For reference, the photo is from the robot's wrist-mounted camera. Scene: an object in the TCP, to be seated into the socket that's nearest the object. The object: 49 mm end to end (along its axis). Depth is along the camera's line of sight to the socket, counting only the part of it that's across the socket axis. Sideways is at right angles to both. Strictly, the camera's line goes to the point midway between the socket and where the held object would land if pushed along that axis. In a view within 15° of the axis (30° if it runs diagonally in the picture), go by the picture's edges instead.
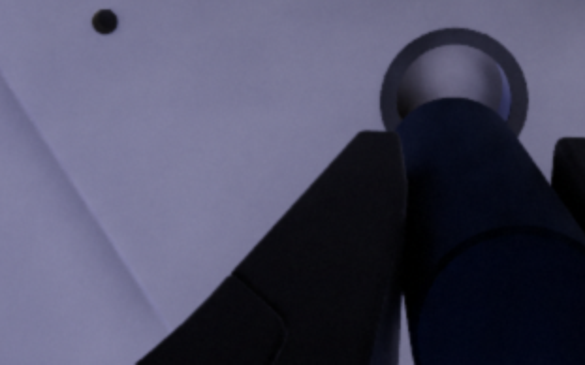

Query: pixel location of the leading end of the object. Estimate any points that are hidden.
(452, 164)
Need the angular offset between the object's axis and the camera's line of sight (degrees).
15°
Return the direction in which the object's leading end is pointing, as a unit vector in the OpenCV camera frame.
[0.01, -0.02, 1.00]
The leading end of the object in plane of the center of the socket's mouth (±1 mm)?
No
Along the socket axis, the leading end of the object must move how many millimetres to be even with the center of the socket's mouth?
32 mm
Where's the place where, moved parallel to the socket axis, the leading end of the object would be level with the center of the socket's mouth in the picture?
(425, 97)
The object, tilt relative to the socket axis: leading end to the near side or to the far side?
Far side
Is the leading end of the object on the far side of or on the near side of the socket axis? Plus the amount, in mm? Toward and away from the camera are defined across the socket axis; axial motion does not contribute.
Near side, 2 mm
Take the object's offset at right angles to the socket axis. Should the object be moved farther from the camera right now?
Yes
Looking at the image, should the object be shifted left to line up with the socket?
No
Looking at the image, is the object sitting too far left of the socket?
Yes
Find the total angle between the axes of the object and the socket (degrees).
3°
